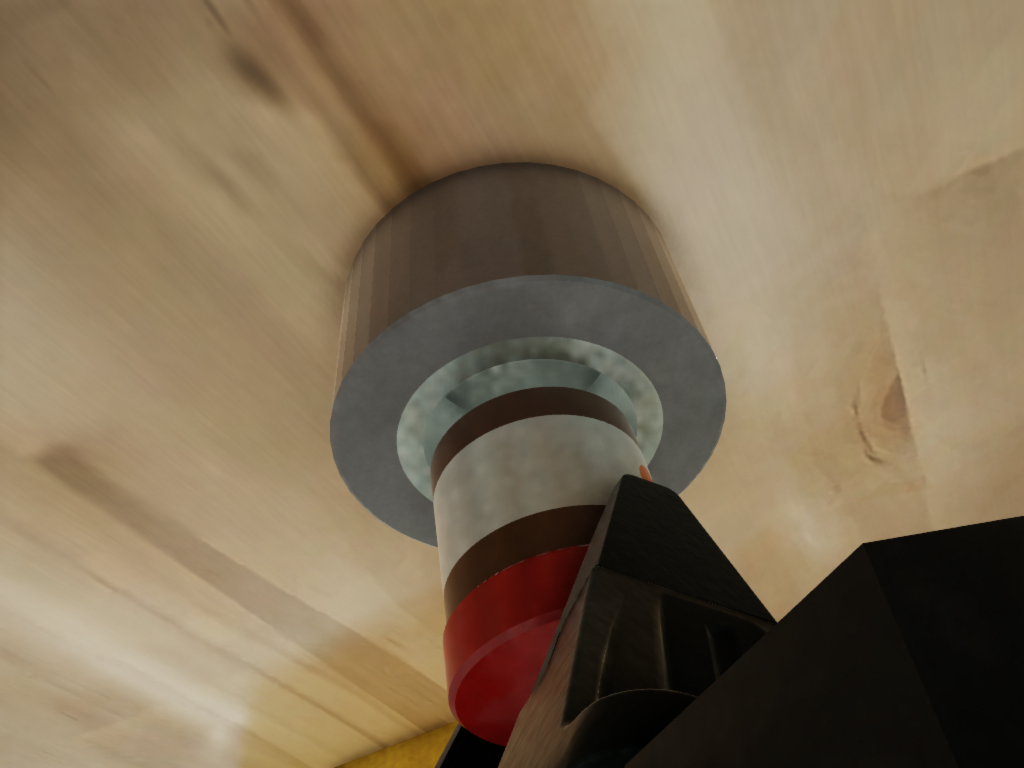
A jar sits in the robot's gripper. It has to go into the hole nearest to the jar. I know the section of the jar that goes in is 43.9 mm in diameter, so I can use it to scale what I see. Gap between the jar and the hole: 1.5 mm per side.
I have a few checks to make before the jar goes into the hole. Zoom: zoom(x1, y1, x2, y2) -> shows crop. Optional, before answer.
zoom(390, 240, 780, 630)
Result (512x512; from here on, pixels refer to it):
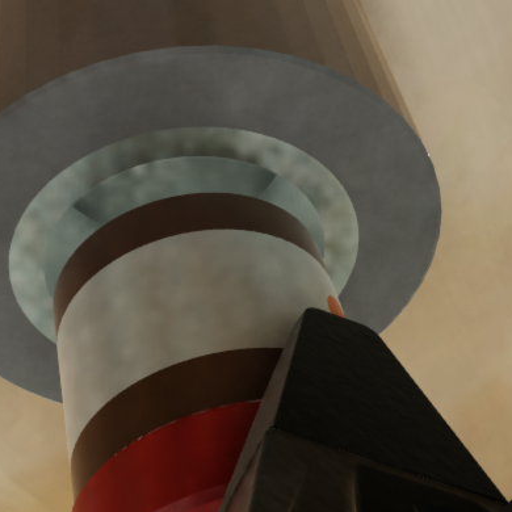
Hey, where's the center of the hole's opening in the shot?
(185, 264)
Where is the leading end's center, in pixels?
(187, 286)
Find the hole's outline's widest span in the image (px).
282 px
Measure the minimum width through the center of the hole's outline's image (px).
195 px
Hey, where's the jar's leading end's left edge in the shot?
(57, 313)
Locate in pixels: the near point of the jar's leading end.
(172, 189)
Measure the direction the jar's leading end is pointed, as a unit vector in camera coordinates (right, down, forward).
[-0.16, -0.65, 0.74]
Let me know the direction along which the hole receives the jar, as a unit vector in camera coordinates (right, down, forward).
[-0.09, -0.67, 0.74]
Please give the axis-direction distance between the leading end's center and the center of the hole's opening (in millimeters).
6 mm
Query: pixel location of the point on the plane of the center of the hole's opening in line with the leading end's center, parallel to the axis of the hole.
(183, 262)
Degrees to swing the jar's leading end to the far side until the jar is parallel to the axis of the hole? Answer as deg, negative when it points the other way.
-0.4
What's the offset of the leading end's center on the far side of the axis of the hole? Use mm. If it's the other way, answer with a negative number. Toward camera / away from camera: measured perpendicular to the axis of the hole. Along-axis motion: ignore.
0
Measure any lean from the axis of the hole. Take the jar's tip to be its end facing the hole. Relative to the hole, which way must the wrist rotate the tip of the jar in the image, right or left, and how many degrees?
Right, 3.8 degrees
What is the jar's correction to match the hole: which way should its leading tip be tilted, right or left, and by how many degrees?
Right, 3.8 degrees
